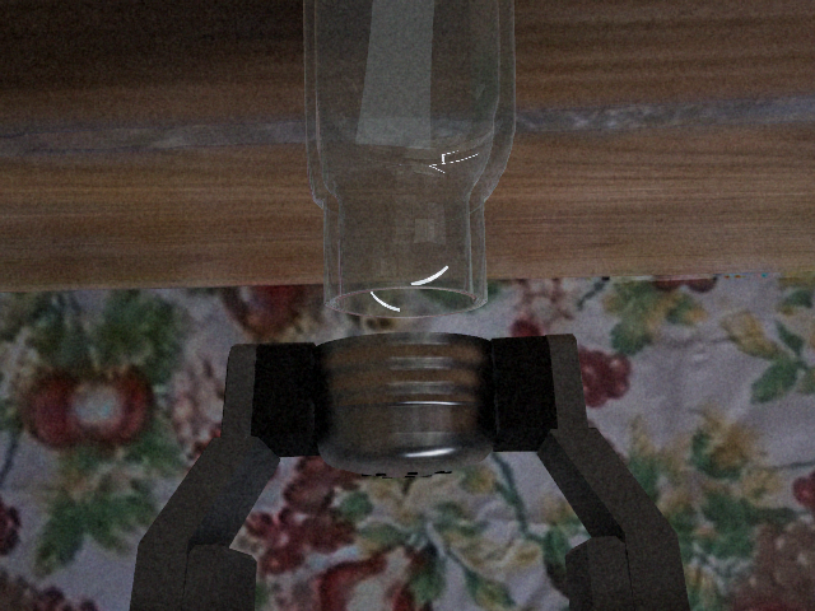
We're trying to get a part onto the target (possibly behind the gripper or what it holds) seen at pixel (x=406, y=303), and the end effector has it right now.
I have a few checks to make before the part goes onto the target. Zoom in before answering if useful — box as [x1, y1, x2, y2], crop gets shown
[250, 240, 570, 560]
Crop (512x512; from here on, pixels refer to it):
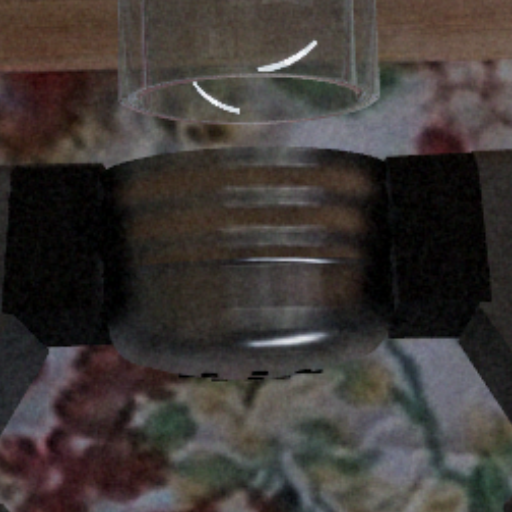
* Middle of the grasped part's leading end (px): (244, 175)
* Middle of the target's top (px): (249, 101)
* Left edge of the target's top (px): (118, 103)
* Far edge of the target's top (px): (249, 124)
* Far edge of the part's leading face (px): (245, 198)
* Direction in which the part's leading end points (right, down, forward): [-0.04, -0.97, 0.24]
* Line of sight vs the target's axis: 78.6°
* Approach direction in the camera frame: [-0.02, -0.98, 0.20]
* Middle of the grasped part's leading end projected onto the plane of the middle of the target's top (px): (242, 100)
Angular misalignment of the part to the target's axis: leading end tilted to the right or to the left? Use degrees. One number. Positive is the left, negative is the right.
0.8
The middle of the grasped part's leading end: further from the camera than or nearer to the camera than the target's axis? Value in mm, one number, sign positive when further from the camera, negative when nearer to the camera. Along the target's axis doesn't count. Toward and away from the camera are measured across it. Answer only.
-0.3
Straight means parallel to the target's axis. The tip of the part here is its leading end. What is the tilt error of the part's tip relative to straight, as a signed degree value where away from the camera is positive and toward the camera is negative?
+2.5°
